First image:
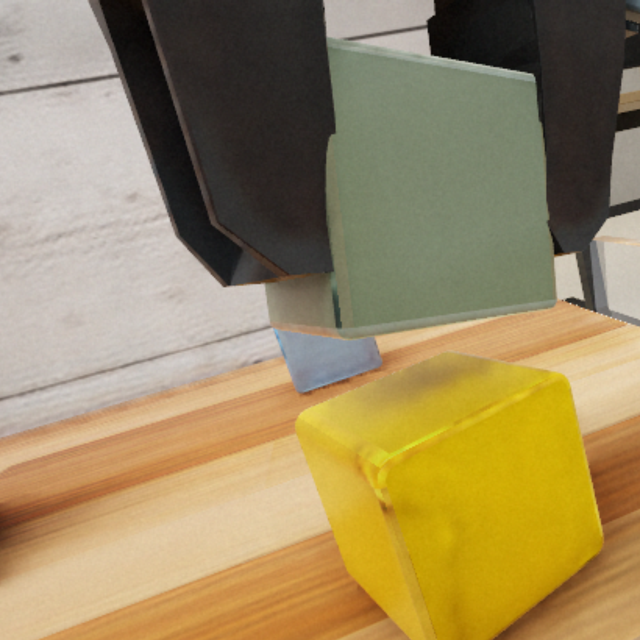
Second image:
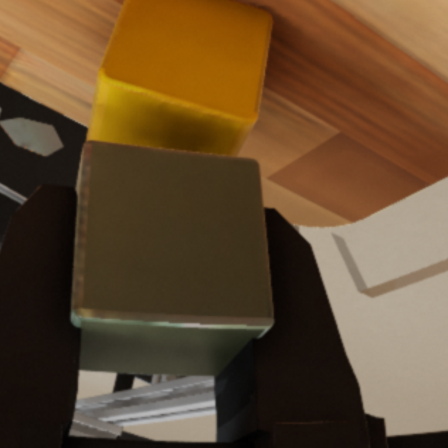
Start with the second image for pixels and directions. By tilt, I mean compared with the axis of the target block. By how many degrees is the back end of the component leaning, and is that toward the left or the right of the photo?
12°, toward the right.
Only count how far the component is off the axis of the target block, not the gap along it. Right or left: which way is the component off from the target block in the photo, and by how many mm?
Right, 1.5 mm
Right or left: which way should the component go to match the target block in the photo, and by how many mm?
Left, 1.5 mm
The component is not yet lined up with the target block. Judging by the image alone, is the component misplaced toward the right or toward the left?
Toward the right
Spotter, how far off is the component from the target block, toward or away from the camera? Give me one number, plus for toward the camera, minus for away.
+0.8 mm
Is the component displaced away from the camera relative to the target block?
No
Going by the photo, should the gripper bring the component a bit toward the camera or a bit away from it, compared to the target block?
A bit away from the camera, 0.8 mm.
